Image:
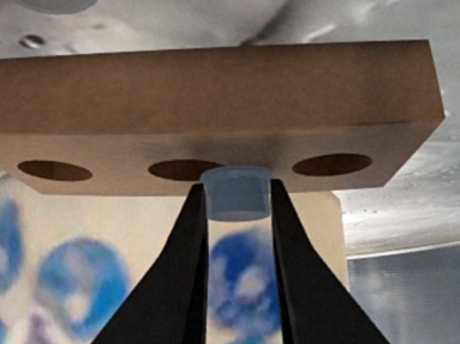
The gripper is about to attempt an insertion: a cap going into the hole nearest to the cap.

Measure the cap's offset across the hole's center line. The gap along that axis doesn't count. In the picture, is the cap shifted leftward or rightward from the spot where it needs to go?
It's shifted rightward.
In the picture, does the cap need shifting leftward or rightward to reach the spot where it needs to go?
It needs shifting leftward.
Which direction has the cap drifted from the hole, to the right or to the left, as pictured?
It has drifted to the right.
